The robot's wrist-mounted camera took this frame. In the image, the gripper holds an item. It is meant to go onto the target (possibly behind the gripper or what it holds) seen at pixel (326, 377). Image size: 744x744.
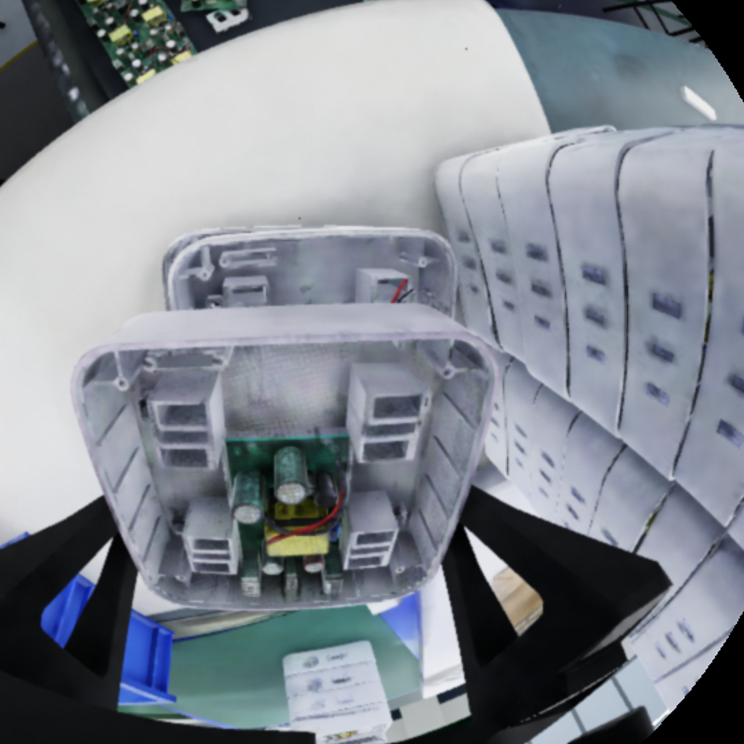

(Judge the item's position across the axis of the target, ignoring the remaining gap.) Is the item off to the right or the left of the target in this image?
The left
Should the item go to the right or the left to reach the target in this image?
The right
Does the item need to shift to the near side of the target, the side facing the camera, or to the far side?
near
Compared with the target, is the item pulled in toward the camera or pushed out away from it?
Pushed out
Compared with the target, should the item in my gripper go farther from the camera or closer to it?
It should go closer to the camera.
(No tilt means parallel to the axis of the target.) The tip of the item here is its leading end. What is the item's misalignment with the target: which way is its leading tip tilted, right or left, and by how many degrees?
Right, 5 degrees
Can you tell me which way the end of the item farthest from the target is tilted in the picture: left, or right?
Left
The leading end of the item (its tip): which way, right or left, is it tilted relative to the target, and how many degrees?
Right, 5°
